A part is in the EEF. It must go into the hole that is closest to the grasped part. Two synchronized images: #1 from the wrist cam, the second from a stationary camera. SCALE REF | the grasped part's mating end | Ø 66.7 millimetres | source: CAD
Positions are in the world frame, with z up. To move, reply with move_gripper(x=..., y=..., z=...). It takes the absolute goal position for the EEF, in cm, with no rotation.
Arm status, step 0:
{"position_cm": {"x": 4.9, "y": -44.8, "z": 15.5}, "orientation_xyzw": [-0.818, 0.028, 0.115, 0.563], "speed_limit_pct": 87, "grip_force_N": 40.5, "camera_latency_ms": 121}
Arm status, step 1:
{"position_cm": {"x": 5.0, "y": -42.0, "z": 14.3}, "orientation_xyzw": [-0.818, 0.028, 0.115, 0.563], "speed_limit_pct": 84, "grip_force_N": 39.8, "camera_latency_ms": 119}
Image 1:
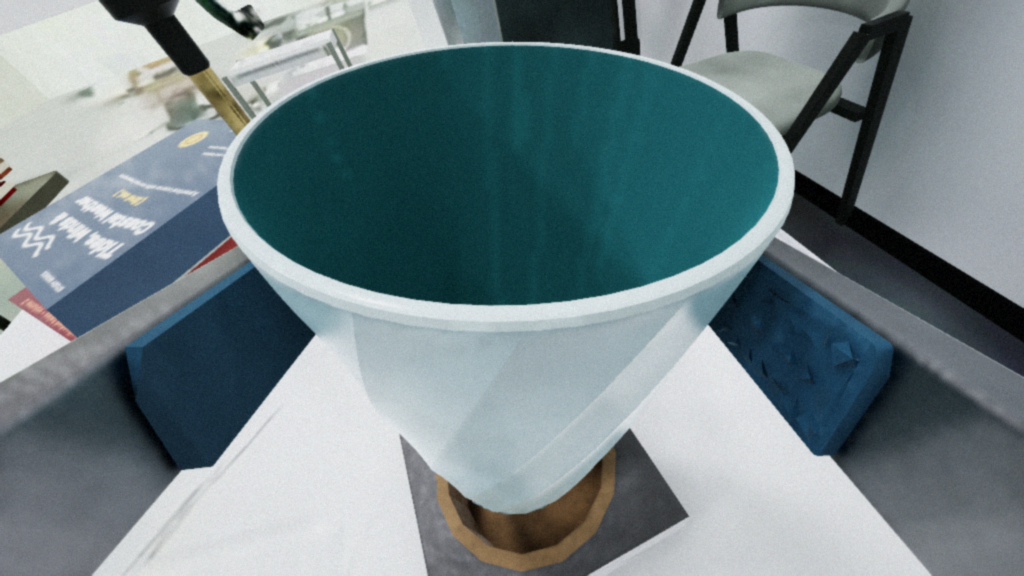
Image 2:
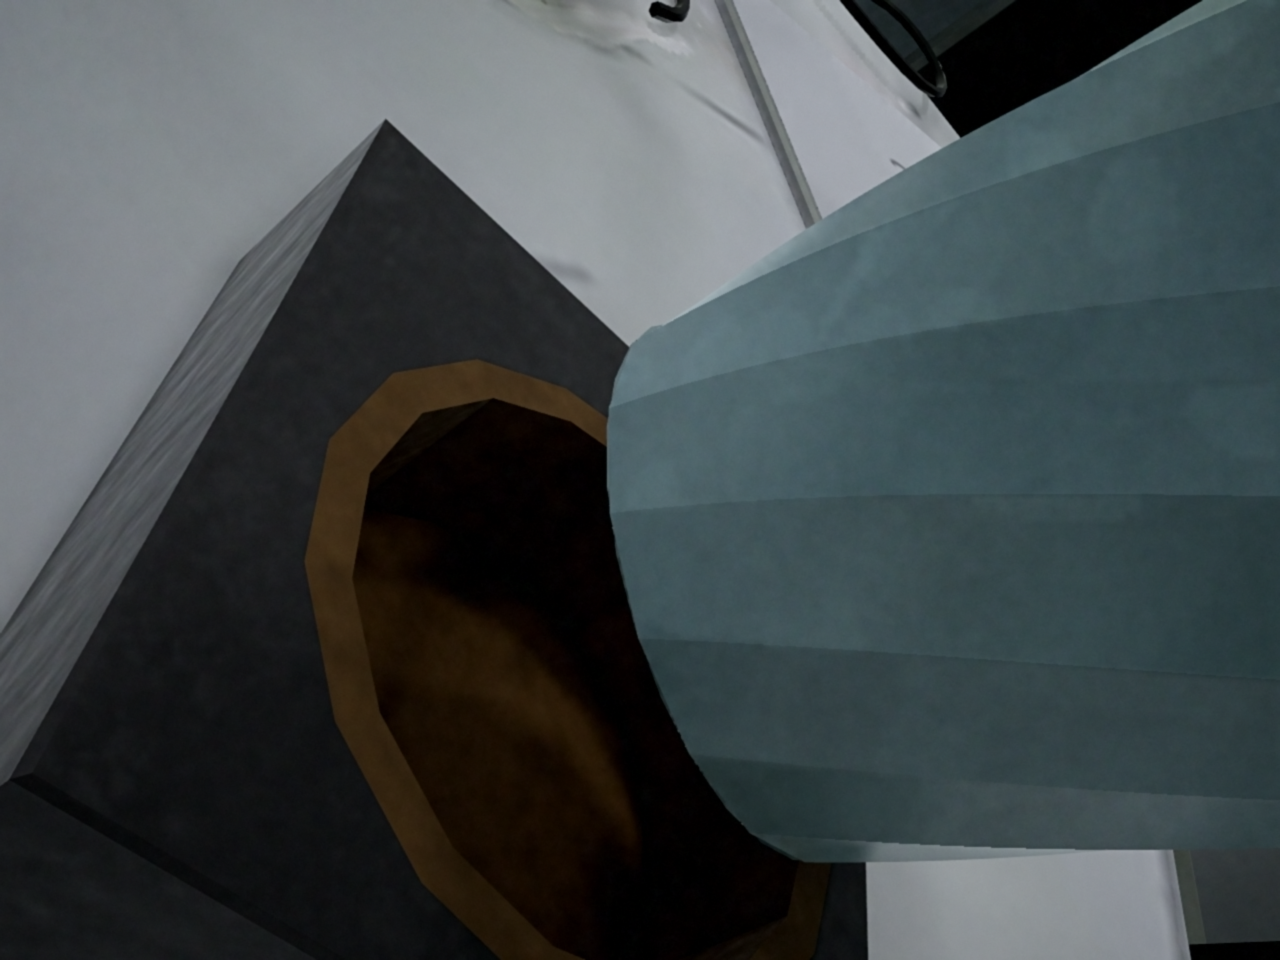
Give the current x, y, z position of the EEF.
{"x": 5.0, "y": -42.0, "z": 14.3}
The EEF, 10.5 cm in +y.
move_gripper(x=5.0, y=-31.5, z=14.3)
